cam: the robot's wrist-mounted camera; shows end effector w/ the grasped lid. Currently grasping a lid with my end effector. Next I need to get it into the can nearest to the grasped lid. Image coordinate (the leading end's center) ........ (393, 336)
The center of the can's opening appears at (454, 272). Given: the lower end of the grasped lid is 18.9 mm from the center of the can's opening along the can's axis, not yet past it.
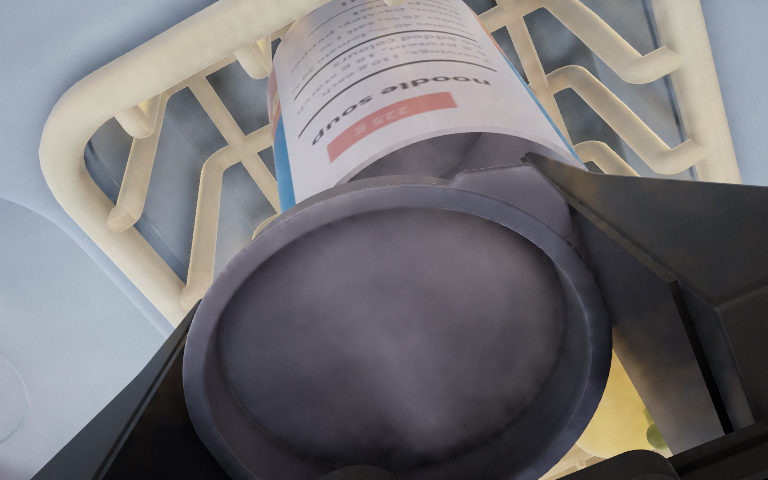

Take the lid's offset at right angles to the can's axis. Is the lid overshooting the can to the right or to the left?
left
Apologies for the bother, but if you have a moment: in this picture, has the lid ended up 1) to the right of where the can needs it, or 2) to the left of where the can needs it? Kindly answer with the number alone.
2
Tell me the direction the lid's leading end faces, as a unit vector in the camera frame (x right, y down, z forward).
[-0.10, -0.48, 0.87]
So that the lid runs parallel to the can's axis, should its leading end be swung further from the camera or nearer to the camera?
Nearer
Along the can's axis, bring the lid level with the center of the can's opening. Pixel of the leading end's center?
(376, 268)
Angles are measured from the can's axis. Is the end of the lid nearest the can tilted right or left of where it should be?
right
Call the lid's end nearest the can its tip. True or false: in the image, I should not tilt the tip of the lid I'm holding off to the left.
False
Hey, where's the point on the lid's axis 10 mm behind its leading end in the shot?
(401, 374)
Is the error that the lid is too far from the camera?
No
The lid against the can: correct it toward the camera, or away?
away
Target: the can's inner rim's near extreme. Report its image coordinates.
(416, 140)
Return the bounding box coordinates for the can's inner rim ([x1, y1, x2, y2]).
[296, 131, 605, 384]
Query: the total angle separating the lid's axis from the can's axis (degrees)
7.2°
